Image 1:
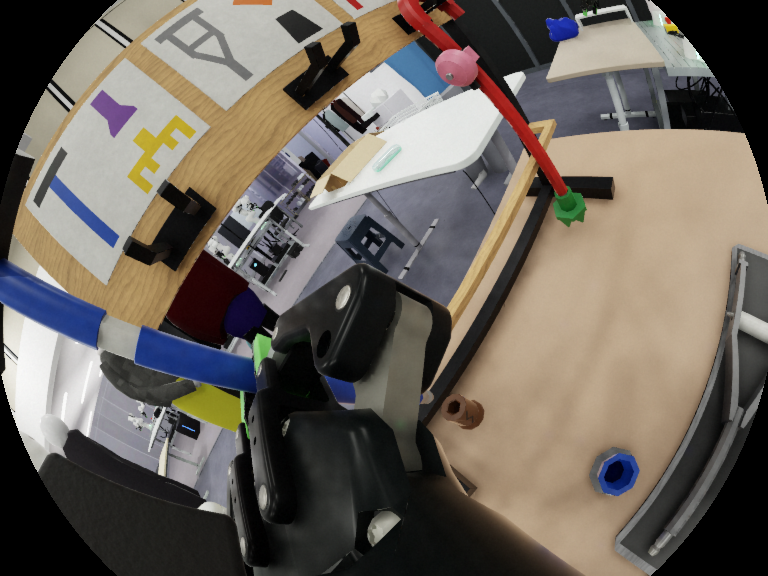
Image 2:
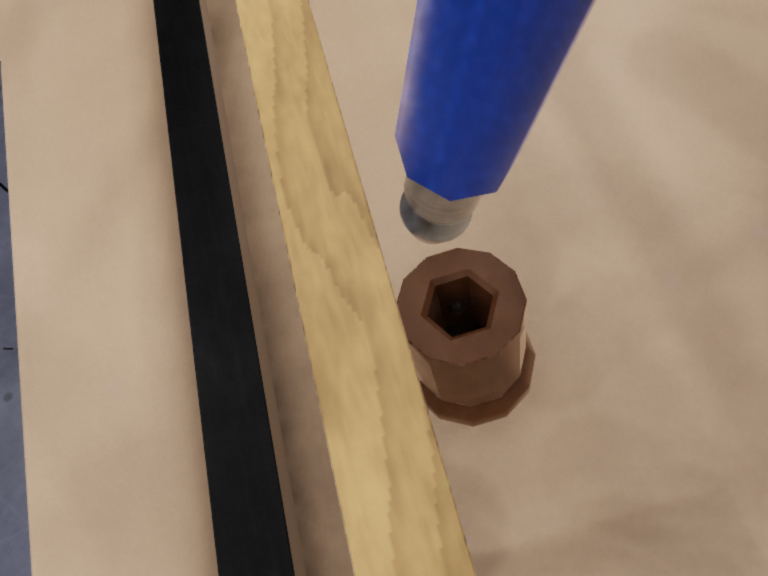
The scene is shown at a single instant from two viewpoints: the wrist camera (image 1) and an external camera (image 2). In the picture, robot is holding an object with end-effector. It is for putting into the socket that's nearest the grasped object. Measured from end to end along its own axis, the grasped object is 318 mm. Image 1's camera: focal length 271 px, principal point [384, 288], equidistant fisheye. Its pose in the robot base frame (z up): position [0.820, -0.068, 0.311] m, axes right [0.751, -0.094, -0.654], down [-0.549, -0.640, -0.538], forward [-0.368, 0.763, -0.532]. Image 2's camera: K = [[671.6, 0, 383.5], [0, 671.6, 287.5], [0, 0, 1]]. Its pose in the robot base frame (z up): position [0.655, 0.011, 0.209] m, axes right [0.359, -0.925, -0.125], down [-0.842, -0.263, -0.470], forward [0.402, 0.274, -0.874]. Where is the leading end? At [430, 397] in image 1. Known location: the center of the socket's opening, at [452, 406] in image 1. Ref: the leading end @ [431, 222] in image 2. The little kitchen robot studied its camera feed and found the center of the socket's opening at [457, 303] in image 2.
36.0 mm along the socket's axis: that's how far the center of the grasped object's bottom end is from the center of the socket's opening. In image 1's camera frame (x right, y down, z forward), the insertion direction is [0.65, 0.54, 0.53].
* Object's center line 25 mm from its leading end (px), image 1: [414, 396]

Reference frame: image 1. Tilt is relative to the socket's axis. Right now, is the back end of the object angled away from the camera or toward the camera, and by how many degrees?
Toward the camera, 8 degrees

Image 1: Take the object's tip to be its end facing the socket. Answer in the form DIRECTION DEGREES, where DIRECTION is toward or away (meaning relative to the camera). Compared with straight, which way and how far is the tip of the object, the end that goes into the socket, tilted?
away 8
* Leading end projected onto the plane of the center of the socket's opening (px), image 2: [441, 314]
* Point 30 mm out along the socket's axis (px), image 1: [437, 399]
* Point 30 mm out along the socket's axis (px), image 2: [452, 229]
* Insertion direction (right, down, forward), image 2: [0.13, 0.47, 0.87]

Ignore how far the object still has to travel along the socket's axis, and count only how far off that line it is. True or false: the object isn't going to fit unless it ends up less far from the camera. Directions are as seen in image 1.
True

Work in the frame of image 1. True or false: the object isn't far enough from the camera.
False
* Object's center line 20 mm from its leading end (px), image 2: [451, 162]
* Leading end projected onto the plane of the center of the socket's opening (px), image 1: [449, 406]
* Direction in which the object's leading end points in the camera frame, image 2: [-0.08, 0.35, 0.93]

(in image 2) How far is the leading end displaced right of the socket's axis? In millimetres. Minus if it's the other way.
-3.6
